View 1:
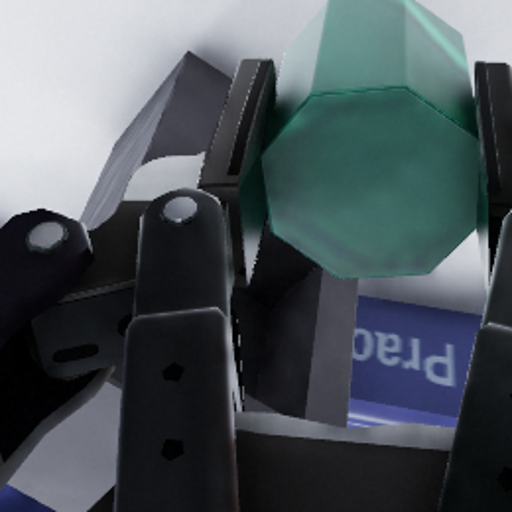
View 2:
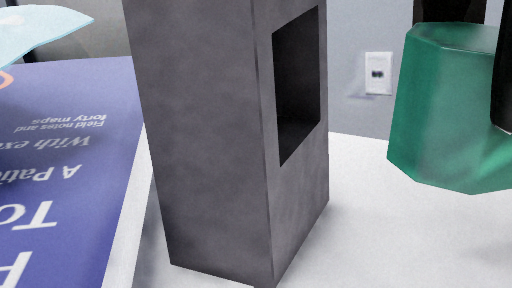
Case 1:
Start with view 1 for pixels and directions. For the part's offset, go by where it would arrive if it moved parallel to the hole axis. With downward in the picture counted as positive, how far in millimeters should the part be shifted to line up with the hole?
+3.2 mm

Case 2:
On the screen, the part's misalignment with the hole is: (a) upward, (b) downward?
(a) upward

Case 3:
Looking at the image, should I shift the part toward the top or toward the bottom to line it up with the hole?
Shift it toward the bottom of the image.

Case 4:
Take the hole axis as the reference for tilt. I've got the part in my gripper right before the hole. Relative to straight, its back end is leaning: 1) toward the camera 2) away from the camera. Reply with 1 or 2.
2

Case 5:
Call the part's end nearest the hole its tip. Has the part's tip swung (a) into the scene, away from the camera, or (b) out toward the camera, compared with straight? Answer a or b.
b

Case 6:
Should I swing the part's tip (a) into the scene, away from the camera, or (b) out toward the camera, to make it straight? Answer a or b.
a

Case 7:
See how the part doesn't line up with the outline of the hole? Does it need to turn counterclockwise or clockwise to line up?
counterclockwise
